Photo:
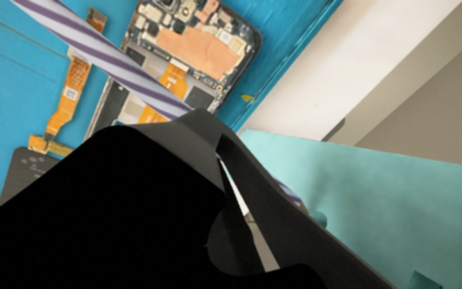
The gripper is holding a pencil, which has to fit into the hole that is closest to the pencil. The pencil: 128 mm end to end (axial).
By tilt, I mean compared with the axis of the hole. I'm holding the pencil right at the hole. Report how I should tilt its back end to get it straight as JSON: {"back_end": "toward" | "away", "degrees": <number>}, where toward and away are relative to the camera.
{"back_end": "away", "degrees": 2}
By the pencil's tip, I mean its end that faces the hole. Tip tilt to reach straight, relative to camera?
2° toward the camera.
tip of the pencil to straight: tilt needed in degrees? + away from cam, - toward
-2°
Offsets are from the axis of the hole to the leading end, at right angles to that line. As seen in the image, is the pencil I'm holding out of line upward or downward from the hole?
upward
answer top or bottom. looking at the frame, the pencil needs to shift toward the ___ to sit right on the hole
bottom
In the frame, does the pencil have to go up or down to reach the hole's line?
It has to go down in the frame.
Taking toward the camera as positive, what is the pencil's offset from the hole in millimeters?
-4.3 mm
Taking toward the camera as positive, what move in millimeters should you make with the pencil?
4.3 mm
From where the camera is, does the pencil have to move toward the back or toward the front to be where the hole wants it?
front
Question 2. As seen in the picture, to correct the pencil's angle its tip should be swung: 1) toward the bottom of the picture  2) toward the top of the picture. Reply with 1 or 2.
2
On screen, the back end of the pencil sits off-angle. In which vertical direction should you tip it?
Down
